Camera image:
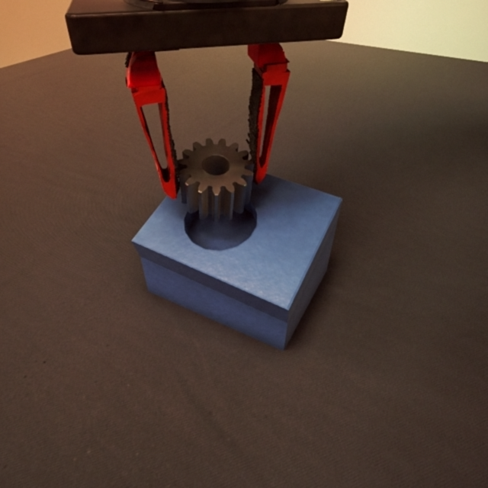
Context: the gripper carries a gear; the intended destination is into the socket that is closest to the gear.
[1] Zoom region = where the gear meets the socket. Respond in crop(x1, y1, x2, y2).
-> crop(140, 130, 300, 290)
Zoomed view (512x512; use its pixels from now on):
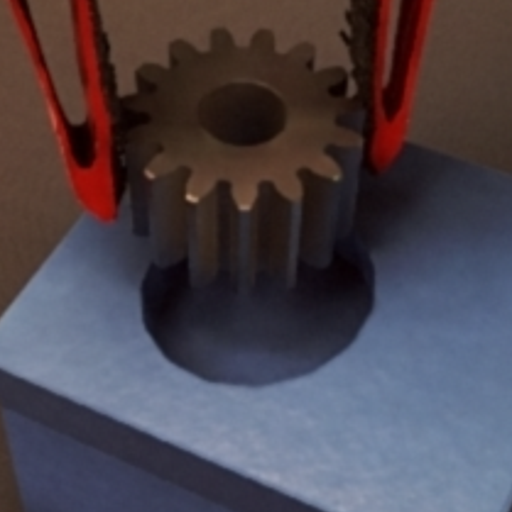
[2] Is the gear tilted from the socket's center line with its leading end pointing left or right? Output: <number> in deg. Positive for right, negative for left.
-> -8
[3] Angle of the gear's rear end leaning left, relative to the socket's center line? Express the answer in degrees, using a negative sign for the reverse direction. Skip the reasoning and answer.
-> -8
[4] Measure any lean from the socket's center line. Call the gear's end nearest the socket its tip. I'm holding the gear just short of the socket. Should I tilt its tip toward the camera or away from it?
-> Toward the camera.
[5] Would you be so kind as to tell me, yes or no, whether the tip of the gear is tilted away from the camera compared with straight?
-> Yes
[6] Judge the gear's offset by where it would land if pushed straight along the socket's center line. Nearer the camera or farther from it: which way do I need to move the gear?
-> Nearer the camera.
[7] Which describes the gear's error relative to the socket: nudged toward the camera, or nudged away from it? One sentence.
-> It's nudged away from the camera.
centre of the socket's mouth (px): [257, 286]
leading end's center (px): [241, 205]
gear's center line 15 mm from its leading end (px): [242, 152]
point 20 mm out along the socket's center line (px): [243, 218]
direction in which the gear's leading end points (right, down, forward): [-0.07, 0.52, 0.85]
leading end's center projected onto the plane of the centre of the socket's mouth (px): [246, 229]
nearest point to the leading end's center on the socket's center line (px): [252, 263]
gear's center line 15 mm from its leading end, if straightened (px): [230, 150]
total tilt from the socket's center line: 9°
